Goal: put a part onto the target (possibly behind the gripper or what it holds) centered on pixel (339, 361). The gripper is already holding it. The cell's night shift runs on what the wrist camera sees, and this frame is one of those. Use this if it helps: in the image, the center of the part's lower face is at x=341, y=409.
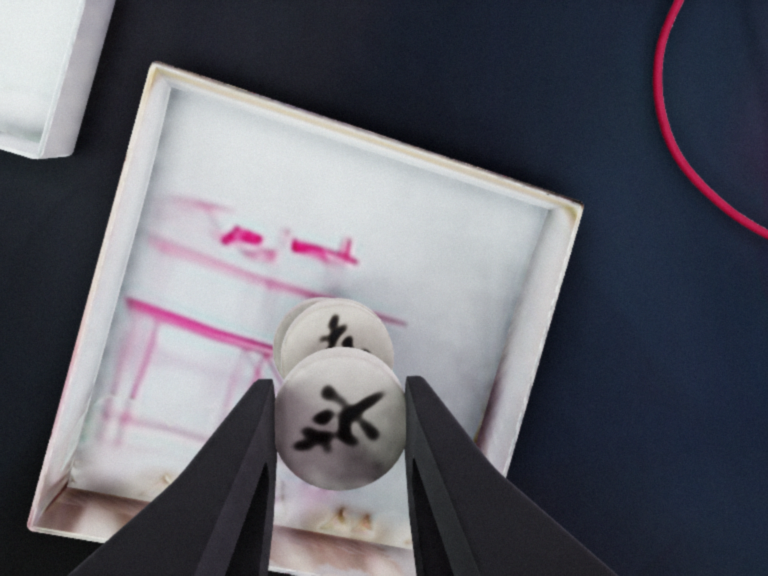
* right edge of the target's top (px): x=395, y=358
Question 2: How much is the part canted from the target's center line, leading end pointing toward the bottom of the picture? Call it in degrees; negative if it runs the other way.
0
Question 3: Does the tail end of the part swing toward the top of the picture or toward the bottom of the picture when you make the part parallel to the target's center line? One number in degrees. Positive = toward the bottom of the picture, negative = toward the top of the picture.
0
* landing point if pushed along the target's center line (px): x=334, y=390
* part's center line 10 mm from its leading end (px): x=341, y=423
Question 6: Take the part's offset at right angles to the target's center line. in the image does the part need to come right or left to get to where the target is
right
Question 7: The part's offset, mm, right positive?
-1 mm
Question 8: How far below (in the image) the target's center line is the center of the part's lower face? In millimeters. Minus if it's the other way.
+7
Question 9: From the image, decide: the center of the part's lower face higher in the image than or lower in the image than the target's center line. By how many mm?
lower, 7 mm
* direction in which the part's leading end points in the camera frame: [-0.07, -0.07, 1.00]
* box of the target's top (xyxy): [282, 304, 394, 415]
